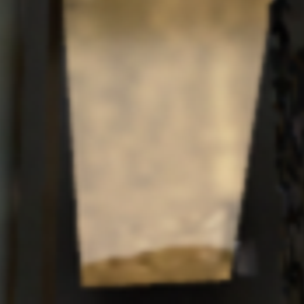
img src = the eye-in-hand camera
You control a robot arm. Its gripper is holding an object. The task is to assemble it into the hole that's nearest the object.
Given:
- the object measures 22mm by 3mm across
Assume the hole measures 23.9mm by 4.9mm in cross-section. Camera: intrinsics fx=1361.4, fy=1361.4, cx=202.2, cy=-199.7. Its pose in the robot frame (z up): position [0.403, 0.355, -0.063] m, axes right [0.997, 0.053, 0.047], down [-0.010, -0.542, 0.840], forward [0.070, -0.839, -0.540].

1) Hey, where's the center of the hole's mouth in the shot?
(167, 260)

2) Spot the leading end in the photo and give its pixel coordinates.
(155, 273)

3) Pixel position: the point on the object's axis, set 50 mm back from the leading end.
(162, 118)

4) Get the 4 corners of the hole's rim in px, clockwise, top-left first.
(89, 246), (244, 241), (246, 273), (89, 279)

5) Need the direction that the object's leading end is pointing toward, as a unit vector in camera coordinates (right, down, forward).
[-0.04, 0.64, 0.76]

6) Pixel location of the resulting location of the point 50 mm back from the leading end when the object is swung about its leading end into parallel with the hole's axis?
(161, 168)

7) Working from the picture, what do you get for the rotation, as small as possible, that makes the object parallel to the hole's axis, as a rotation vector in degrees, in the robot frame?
[7, 0, 0]

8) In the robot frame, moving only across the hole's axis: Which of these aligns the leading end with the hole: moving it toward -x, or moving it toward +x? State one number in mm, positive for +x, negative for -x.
1.9

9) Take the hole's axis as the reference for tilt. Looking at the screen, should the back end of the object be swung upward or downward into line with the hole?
downward

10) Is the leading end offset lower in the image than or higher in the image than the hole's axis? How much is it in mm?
lower, 2.5 mm

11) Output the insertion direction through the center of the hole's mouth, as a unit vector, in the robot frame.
[0.01, -1.00, 0.00]
